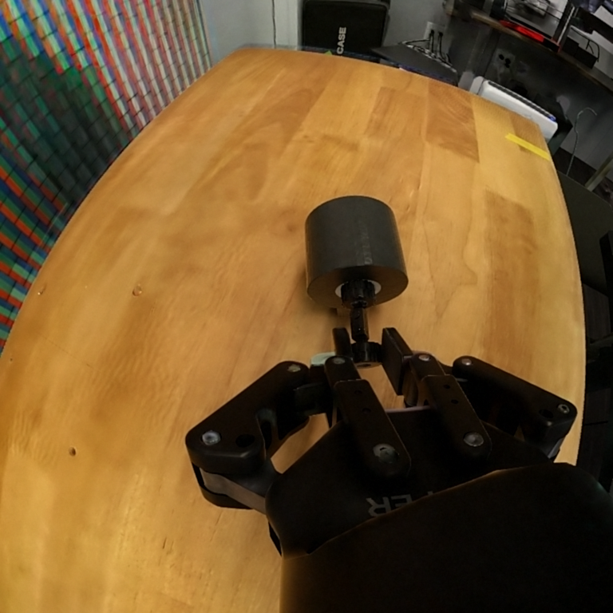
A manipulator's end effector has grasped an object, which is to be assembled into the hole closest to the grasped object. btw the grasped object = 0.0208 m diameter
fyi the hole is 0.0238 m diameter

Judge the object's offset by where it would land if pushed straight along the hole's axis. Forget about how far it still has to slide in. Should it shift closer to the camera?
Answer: No

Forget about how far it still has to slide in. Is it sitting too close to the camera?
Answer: Yes
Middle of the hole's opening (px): (358, 290)
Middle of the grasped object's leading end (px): (357, 286)
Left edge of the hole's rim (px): (339, 292)
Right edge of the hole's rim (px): (376, 288)
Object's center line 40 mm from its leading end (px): (362, 350)
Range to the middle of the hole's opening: 19.7 cm
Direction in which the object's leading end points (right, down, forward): [-0.02, -0.92, 0.40]
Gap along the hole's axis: 1.9 mm
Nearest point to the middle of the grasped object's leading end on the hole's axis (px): (358, 292)
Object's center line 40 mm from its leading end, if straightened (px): (363, 351)
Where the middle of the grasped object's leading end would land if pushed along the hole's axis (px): (357, 284)
